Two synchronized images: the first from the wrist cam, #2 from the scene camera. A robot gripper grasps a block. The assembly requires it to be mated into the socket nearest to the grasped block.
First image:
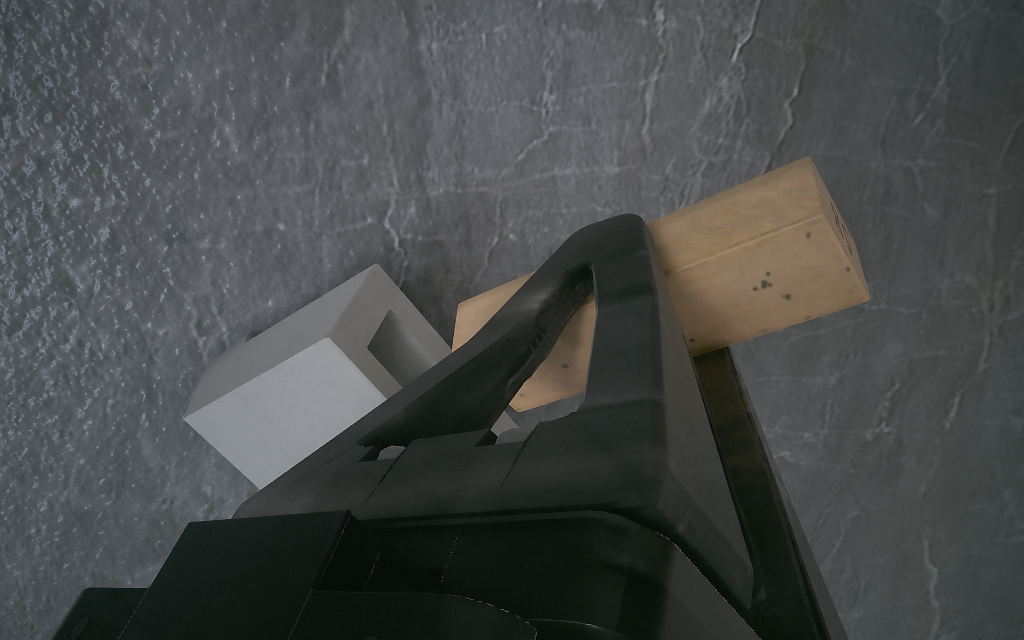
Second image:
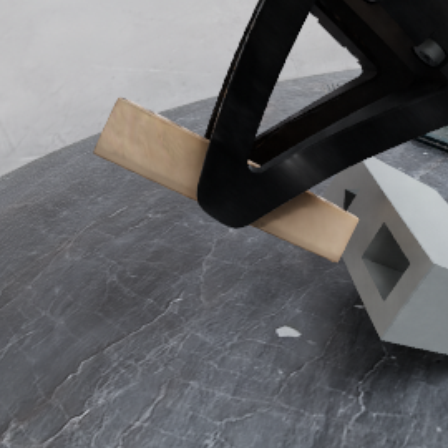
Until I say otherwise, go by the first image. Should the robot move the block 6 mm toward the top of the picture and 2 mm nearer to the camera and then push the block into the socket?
No. Tilt the block's tail end 4 degrees toward the top of the picture, pivoting on its leading end. Roll it 17 degrees clockwise, as seen from its tail end. Then make that move, and push it straight in.

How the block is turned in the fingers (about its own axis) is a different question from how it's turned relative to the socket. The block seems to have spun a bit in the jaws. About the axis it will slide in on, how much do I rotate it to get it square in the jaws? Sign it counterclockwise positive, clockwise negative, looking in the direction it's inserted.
-8°

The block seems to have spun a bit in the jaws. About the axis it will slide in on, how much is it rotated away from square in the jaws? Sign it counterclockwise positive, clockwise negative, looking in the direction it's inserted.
8°
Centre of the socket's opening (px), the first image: (414, 367)
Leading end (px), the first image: (488, 359)
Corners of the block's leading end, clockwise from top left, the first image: (457, 302), (522, 360), (518, 413), (448, 357)
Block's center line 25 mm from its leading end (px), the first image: (587, 322)
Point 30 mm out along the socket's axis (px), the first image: (519, 315)
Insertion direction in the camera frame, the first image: [-0.79, 0.39, 0.48]
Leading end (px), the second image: (335, 231)
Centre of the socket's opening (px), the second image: (383, 259)
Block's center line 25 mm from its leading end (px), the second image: (265, 198)
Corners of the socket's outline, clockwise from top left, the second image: (384, 221), (410, 263), (384, 302), (361, 256)
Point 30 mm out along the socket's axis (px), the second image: (302, 230)
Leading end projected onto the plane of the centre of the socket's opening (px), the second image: (379, 248)
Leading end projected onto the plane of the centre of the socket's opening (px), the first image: (429, 387)
